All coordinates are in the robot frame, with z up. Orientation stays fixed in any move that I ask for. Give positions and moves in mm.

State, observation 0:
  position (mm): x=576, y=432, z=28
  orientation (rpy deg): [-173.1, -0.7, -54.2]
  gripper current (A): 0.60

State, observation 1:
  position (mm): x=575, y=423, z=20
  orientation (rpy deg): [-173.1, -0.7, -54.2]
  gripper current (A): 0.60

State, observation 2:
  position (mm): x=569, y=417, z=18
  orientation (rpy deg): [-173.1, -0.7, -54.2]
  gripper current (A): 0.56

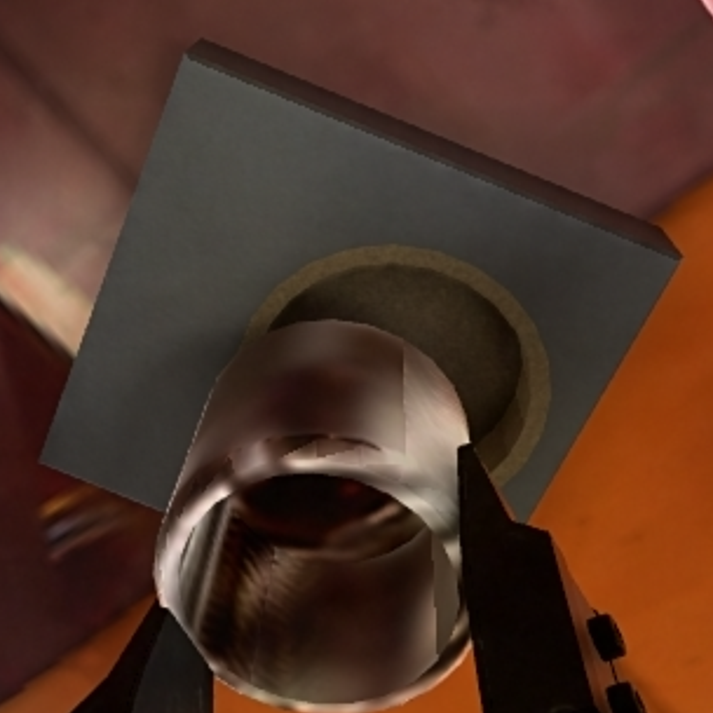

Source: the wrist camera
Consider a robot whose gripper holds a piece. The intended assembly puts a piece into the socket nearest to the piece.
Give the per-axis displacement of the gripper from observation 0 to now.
x=-7, y=-15, z=-10
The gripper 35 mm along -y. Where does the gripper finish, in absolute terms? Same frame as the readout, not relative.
x=569, y=382, z=18
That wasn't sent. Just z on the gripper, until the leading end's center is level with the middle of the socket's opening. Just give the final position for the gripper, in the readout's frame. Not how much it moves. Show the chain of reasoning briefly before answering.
Now at x=569, y=417, z=18
Move by x=0, y=0, z=-3
x: 569 + 0 = 569
y: 417 + 0 = 417
z: 18 - 3 = 15
Answer: x=569, y=417, z=15
